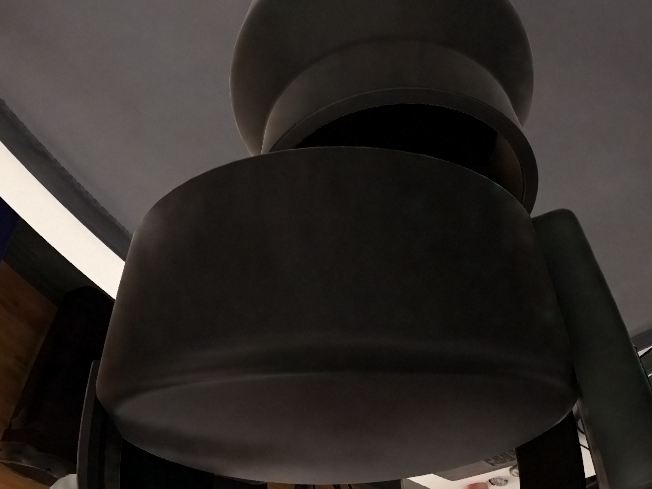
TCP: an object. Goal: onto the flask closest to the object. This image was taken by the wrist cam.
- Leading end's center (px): [336, 292]
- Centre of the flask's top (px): [399, 211]
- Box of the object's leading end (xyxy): [131, 143, 538, 368]
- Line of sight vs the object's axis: 59°
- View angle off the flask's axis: 46°
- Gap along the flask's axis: 20.0 mm
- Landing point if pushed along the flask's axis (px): [335, 198]
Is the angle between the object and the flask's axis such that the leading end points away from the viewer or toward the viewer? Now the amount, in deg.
Toward, 5°
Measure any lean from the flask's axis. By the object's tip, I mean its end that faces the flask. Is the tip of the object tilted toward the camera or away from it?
toward
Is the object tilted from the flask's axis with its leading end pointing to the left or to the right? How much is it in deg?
Left, 1°
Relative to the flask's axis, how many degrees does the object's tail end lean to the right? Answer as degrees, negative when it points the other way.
+1
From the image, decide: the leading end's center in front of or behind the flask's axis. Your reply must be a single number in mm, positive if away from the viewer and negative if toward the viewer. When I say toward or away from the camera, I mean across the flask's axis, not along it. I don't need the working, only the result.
-4.4
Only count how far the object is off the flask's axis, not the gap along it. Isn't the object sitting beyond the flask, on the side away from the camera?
No
